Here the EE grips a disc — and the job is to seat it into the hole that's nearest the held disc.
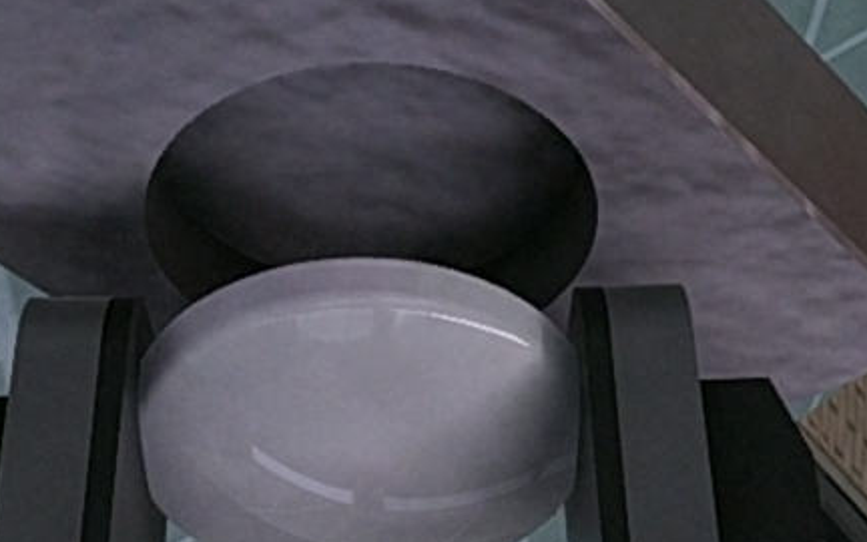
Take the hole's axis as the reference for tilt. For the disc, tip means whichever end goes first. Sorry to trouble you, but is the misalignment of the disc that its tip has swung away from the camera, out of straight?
Yes
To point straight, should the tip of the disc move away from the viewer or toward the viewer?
toward
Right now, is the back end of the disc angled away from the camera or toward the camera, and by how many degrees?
Toward the camera, 4 degrees
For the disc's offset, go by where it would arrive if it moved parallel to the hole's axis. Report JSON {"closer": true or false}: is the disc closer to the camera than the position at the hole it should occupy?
{"closer": false}
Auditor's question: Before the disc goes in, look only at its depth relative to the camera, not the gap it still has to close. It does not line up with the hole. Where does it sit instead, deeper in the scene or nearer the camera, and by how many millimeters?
Deeper in the scene, 5.8 mm
